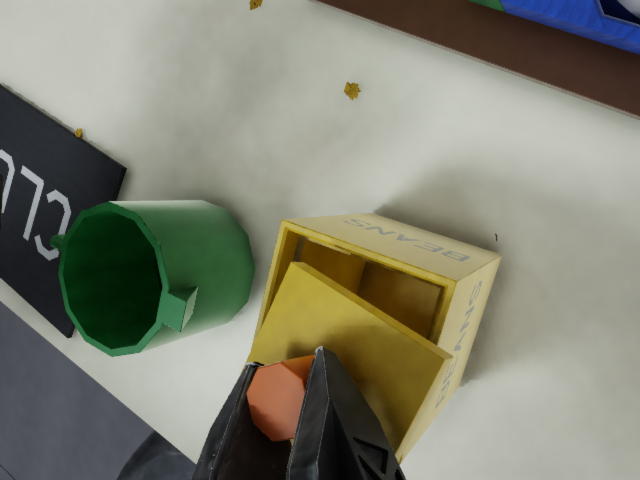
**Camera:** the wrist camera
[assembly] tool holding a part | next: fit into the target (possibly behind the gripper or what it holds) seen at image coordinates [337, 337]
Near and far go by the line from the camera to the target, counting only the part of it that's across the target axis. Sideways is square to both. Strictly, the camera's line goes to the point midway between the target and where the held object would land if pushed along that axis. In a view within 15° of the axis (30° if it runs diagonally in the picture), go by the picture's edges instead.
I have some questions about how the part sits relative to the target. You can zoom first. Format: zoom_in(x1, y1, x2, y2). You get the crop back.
zoom_in(150, 120, 510, 480)
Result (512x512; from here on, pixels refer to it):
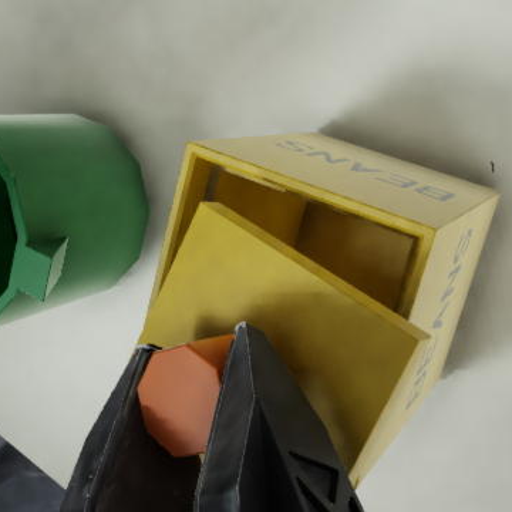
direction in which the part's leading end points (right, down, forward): [0.53, 0.08, 0.85]
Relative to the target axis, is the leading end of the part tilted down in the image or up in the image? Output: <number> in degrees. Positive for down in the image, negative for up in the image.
9
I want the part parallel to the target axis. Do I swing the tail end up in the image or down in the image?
down
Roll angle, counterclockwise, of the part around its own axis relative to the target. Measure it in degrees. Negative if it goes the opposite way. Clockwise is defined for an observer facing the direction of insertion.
-8
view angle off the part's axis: 31°
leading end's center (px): (266, 375)
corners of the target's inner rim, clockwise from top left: (192, 153), (421, 236), (347, 477), (141, 369)
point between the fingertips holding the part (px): (205, 349)
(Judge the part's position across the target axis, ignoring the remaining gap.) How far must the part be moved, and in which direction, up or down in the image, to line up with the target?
10.0 mm up
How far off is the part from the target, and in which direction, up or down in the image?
10.0 mm down
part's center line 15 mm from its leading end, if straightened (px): (225, 403)
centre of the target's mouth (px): (267, 309)
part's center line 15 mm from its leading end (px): (220, 388)
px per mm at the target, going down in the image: 5.3
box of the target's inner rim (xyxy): [141, 153, 421, 477]
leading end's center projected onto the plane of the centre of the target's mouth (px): (289, 358)
